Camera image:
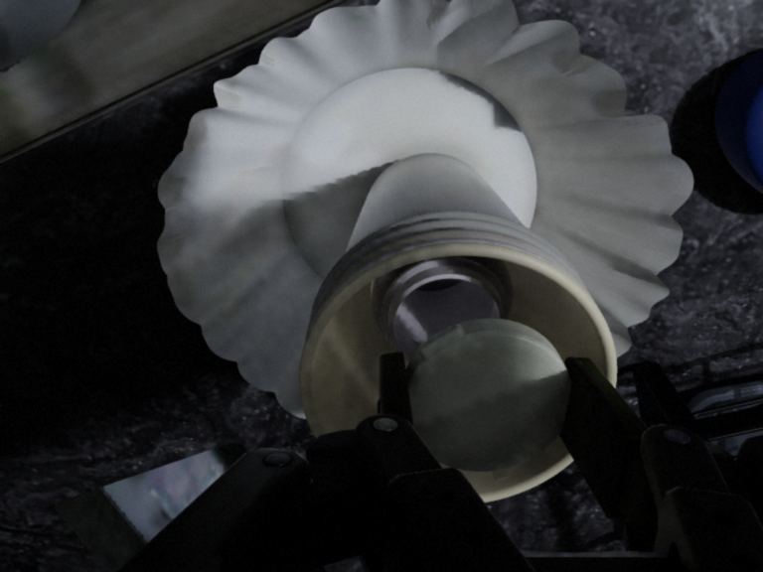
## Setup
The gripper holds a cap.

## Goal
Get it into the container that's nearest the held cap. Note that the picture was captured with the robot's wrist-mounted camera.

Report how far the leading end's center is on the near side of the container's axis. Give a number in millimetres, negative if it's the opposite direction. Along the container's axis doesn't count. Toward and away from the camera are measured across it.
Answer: 1.1
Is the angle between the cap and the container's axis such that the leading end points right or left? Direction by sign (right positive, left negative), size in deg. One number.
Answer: -3
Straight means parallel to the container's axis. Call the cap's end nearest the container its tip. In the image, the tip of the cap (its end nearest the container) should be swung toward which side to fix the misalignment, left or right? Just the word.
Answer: right
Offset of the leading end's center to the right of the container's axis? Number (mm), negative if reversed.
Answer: 6.6
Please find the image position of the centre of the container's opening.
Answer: (457, 389)
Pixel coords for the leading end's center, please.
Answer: (482, 389)
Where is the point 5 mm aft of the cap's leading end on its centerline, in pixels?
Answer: (486, 400)
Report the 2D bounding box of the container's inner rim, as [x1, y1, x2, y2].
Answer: [310, 256, 604, 499]
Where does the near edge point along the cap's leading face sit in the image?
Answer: (471, 319)
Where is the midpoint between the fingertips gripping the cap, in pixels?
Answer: (482, 388)
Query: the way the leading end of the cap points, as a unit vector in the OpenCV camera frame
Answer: [-0.02, -0.44, 0.90]
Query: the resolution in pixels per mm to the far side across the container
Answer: 3.1
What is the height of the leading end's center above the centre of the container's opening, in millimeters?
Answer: 3.1
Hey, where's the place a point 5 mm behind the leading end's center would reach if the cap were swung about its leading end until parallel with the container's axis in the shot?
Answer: (485, 400)
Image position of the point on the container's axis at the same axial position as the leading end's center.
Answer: (458, 396)
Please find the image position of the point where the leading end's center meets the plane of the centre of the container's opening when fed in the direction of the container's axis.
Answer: (481, 382)
